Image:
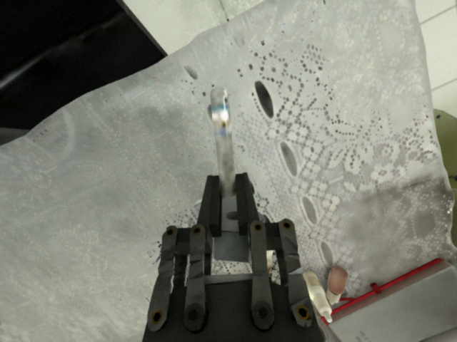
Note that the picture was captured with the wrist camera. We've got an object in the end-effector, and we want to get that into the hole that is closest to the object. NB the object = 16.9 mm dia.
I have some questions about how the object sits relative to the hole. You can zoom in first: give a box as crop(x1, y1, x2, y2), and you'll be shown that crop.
crop(180, 130, 280, 230)
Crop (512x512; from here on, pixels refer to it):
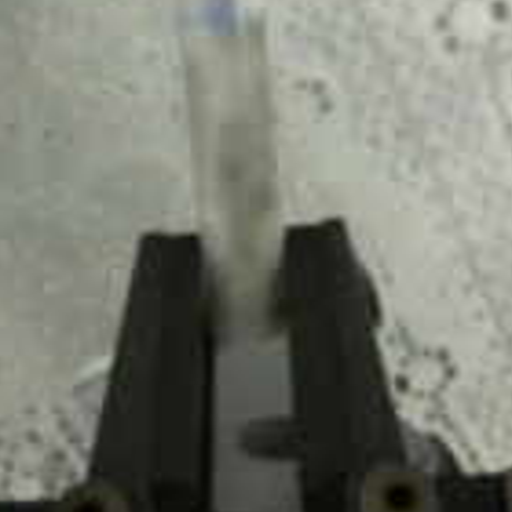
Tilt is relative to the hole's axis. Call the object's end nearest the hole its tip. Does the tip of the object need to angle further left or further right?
Further left
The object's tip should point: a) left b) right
a
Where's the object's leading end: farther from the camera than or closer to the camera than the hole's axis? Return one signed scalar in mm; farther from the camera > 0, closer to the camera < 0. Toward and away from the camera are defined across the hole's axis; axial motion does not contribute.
2.0
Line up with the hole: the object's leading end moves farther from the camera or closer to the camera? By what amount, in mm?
closer, 2.0 mm
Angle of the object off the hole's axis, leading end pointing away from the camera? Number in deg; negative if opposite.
4
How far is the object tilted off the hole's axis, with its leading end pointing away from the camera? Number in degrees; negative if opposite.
4
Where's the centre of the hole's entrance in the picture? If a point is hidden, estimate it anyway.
(278, 437)
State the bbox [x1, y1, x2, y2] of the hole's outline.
[235, 415, 321, 460]
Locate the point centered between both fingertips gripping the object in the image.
(247, 273)
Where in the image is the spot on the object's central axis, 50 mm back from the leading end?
(227, 80)
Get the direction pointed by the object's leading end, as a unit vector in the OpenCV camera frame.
[0.09, 0.94, 0.33]
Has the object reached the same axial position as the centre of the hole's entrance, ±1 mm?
no
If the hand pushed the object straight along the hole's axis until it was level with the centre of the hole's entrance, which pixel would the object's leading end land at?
(252, 432)
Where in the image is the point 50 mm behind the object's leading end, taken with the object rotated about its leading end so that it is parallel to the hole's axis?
(248, 76)
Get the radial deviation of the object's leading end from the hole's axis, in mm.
5.7 mm
